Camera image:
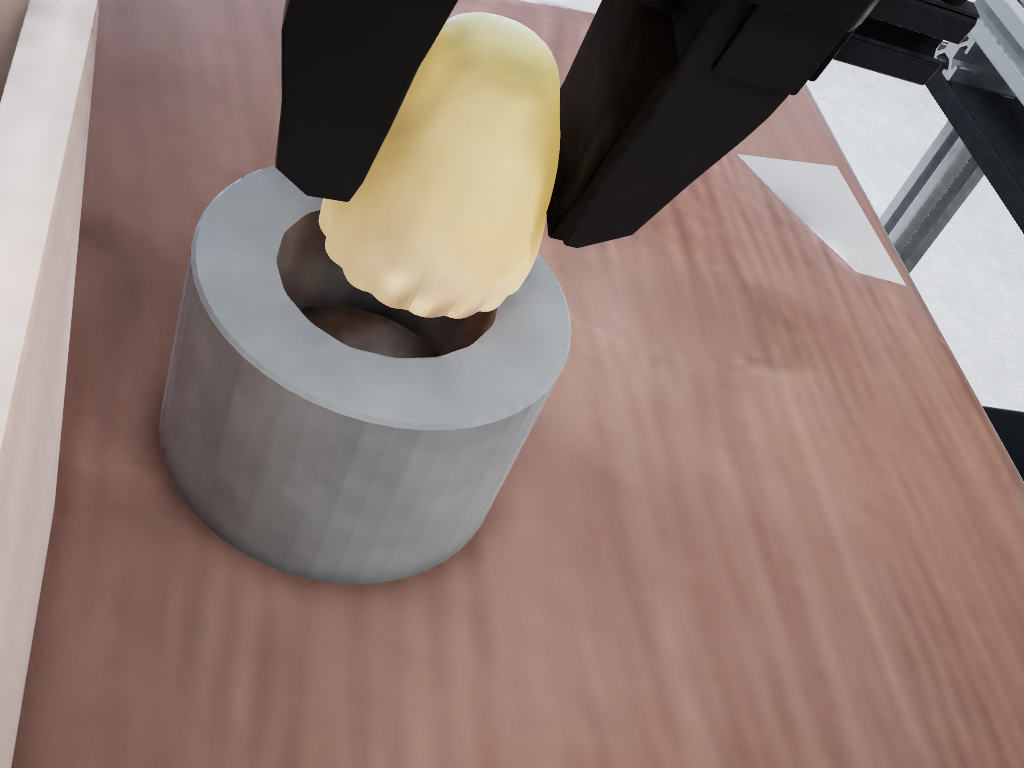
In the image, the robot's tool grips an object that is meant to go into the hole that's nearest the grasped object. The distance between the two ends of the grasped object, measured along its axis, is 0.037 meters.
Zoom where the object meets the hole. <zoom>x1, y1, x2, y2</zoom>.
<zoom>140, 20, 620, 500</zoom>
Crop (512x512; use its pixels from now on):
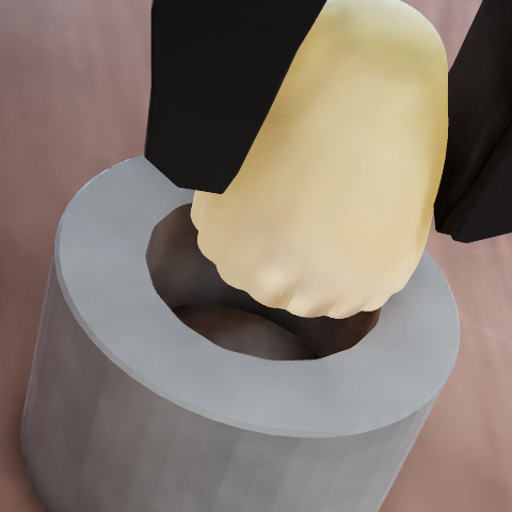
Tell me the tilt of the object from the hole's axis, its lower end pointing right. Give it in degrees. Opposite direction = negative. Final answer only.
-2.1
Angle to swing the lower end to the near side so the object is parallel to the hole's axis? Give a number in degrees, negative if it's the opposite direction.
4.1
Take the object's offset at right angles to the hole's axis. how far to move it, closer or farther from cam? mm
closer, 4.7 mm
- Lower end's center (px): [301, 240]
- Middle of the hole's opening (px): [267, 275]
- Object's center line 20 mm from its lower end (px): [347, 130]
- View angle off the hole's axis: 50.3°
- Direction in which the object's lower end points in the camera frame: [-0.35, 0.61, 0.72]
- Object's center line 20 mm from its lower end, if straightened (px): [344, 121]
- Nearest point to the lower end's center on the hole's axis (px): [275, 253]
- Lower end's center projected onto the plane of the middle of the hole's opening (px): [293, 261]
